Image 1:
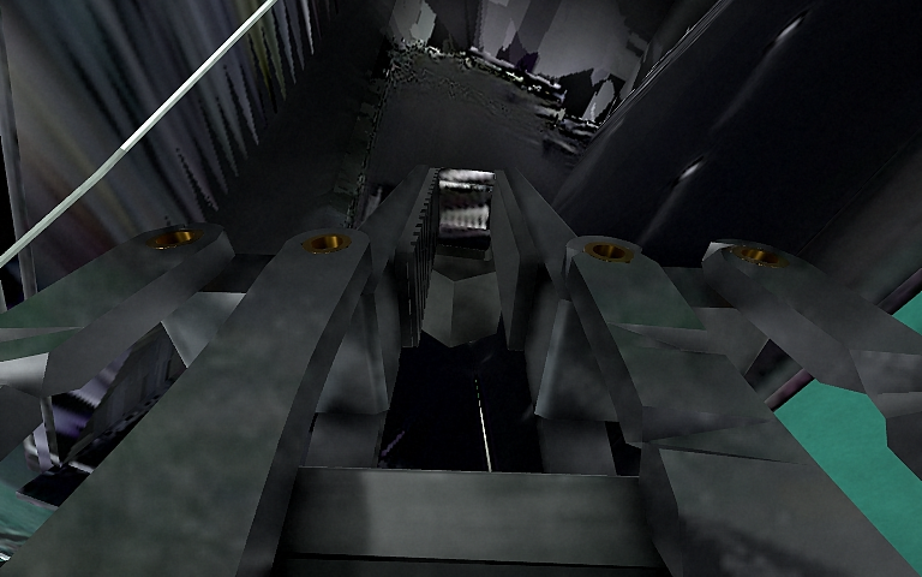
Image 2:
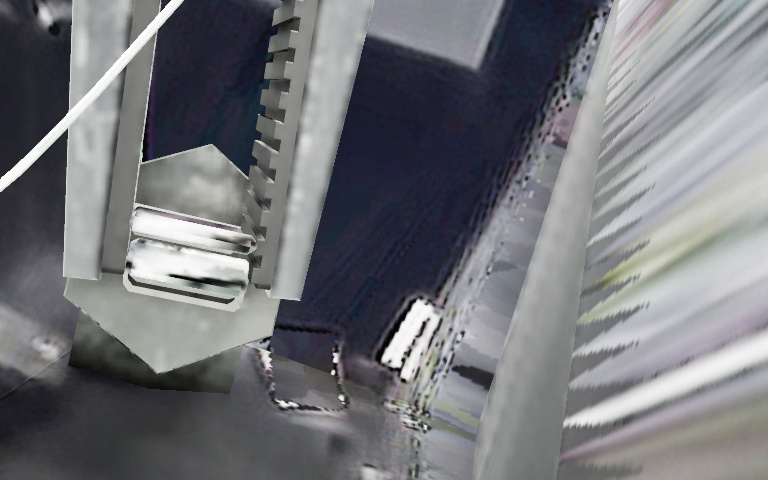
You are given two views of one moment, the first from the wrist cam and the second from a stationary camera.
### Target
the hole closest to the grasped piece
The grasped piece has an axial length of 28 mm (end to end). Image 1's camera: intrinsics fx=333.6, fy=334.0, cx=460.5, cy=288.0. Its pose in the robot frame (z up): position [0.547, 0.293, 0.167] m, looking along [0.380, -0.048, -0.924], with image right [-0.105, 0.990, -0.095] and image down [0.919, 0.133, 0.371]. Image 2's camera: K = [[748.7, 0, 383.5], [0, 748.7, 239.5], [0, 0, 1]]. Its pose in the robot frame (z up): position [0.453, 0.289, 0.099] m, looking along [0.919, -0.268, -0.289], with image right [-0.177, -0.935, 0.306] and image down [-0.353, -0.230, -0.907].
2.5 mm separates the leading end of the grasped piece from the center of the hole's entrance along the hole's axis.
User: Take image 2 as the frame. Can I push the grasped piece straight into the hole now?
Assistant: Not yet. Tilt the grasped piece's back end 6 deg down in the image, pivoting on its leading end. Then slide it straight in.
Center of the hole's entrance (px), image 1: (461, 244)
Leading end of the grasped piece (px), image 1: (462, 240)
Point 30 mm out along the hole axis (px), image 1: (467, 165)
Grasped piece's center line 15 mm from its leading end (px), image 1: (466, 205)
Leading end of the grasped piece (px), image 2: (185, 256)
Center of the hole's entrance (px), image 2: (185, 258)
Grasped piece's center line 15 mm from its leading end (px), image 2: (186, 249)
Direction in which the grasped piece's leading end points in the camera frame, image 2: [-0.27, 0.09, 0.96]
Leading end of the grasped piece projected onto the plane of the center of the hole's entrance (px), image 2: (184, 256)
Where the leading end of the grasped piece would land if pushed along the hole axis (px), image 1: (461, 245)
